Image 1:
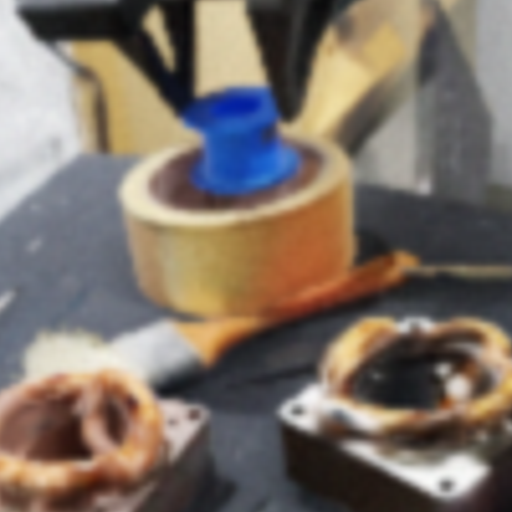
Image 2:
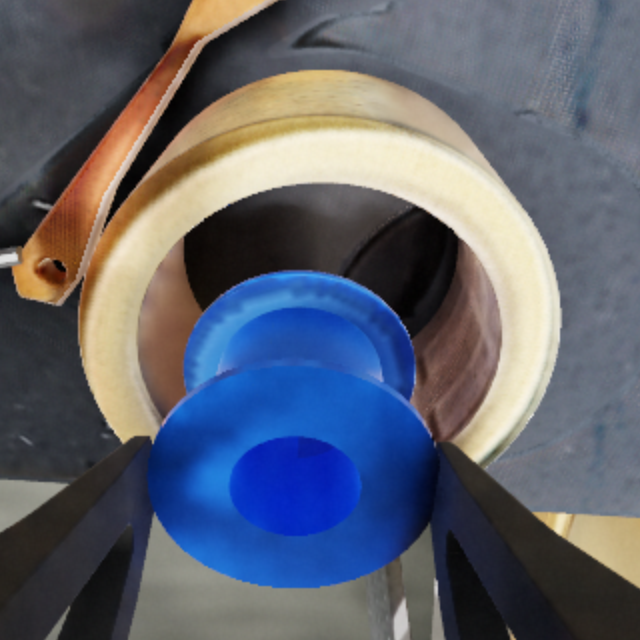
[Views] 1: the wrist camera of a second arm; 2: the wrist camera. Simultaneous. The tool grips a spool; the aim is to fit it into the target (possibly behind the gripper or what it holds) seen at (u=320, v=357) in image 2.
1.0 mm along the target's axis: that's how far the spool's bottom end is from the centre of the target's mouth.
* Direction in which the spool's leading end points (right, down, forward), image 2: [-0.02, -0.44, 0.90]
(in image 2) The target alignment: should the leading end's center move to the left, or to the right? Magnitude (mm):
4 mm right
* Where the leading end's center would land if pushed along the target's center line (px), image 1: (245, 170)
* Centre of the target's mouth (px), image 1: (233, 173)
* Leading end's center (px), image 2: (300, 372)
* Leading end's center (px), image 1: (245, 168)
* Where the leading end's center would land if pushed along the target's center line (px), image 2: (300, 370)
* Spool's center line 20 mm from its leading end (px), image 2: (298, 433)
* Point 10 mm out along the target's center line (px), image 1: (231, 155)
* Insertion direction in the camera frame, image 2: [0.00, -0.45, 0.89]
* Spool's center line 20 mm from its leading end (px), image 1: (240, 132)
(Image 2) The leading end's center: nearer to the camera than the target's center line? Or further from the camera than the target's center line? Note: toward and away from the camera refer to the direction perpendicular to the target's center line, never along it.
Further
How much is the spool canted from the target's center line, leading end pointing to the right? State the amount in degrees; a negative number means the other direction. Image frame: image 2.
-1
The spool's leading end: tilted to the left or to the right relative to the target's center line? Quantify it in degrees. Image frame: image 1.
1° right
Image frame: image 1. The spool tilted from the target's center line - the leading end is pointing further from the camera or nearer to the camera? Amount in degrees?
0°
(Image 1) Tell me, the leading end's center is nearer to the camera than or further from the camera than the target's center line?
Further
